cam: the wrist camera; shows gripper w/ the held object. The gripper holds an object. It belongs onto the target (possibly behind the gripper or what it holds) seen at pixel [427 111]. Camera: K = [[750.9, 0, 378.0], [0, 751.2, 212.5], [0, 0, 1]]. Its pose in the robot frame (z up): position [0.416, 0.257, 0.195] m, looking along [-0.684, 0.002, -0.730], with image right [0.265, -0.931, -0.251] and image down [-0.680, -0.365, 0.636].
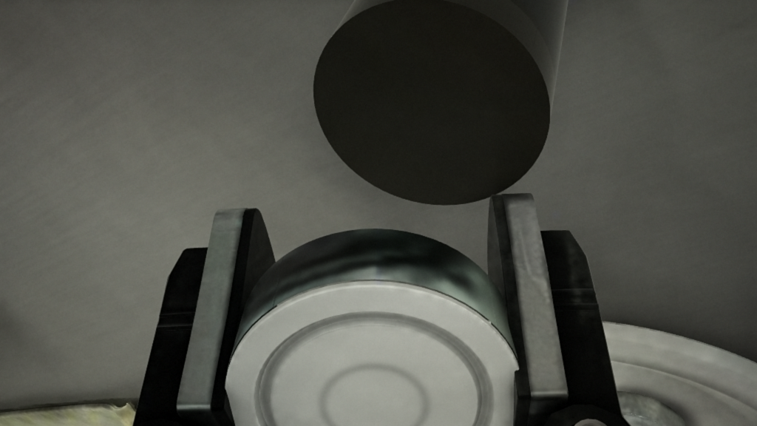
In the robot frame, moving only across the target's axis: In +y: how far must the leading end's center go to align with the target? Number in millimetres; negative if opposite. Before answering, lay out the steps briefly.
Move right ≈ -4.5 mm, along [0.05, -1.00, 0.00]
Move away from the camera ≈ -18.0 mm, along [-1.00, -0.05, 0.00]
y: -4.5 × -1.0 + -18.0 × -0.05 = 5.4 mm
Answer: 5.4
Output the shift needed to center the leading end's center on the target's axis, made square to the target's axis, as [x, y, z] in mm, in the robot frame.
[17.7, 5.3, 0.0]
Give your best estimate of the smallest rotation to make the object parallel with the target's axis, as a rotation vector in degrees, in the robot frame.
[-10, -14, 0]
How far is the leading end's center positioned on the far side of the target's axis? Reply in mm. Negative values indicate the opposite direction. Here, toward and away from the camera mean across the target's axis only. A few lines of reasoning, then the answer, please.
Leading end at (376, 343), target at (427, 111)
Gap along the axis ≈ 35.3 mm
Pushed straight on, it lands at (424, 197)
Its miss has a component of 81.2 px away from the camera
Scale that way ≈ 4.52 px/mm
Offset = 81.2 / 4.52 = 18.0 mm
Answer: 18.0
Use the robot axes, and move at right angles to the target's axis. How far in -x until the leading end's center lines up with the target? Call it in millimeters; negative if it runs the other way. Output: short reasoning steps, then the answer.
Move right ≈ -4.5 mm, along [0.05, -1.00, 0.00]
Move away from the camera ≈ -18.0 mm, along [-1.00, -0.05, 0.00]
x: -4.5 × 0.05 + -18.0 × -1.0 = 17.8 mm
Answer: -17.8
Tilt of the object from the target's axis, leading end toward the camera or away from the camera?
Away
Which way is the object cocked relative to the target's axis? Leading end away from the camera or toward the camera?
Away
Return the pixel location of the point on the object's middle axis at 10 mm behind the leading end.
(374, 391)
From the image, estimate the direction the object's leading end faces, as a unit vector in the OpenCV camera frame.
[0.02, -0.51, 0.86]
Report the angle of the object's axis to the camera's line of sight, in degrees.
40 degrees
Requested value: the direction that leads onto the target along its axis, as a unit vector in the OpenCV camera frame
[0.25, -0.64, 0.73]
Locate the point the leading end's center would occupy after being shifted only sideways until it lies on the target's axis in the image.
(373, 254)
